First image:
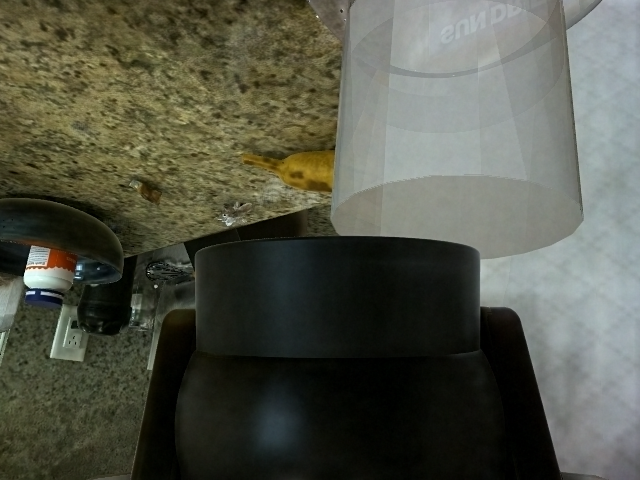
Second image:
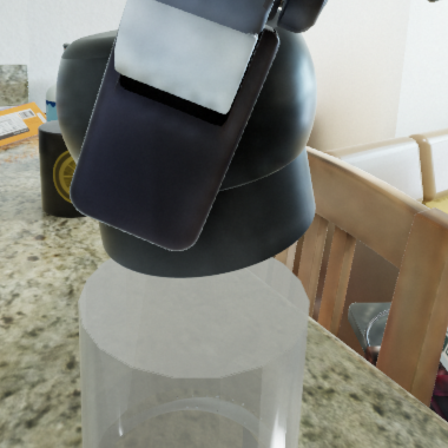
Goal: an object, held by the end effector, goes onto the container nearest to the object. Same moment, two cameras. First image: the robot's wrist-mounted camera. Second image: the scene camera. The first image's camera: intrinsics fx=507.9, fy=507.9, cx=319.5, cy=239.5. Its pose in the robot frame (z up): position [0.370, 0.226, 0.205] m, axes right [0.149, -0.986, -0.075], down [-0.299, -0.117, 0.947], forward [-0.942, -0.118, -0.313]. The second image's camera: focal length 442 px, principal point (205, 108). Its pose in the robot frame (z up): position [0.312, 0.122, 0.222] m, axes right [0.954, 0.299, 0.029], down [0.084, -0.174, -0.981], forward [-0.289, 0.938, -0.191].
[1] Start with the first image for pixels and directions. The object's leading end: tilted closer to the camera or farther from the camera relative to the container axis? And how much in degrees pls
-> 10.4 degrees closer
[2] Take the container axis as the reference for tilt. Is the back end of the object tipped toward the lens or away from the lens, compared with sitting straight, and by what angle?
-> Away from the lens, 10.4°
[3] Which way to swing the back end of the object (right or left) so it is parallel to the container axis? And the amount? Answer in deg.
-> 3.1 degrees left
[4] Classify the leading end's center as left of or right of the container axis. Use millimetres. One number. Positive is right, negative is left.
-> -19.4
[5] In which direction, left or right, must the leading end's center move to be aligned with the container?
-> right
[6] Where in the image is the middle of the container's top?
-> (449, 227)
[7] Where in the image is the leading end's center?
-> (336, 256)
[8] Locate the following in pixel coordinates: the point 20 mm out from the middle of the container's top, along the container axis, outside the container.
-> (450, 342)
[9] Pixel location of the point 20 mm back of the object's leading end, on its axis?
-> (337, 374)
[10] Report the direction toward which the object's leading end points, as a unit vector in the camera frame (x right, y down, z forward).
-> [0.00, -0.99, 0.15]
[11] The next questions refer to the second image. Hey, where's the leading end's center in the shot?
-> (207, 213)
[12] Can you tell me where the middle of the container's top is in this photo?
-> (195, 289)
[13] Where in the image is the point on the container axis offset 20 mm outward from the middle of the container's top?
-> (198, 188)
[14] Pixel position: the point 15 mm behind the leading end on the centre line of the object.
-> (197, 151)
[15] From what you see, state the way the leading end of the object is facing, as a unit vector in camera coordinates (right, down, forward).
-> [0.15, 0.96, 0.24]
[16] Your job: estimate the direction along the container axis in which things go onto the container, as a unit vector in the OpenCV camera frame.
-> [-0.03, 0.98, 0.19]
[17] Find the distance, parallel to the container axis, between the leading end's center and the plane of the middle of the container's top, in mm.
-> 6.6 mm
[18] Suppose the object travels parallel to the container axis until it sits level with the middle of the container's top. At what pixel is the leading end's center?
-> (206, 240)
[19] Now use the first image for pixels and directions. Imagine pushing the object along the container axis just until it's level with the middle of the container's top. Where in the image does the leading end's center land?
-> (338, 220)
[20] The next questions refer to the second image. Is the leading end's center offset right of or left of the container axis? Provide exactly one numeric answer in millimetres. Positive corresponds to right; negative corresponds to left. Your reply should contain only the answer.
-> 2.1
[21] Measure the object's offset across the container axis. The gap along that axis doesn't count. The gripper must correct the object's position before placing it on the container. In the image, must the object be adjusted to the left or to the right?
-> To the left
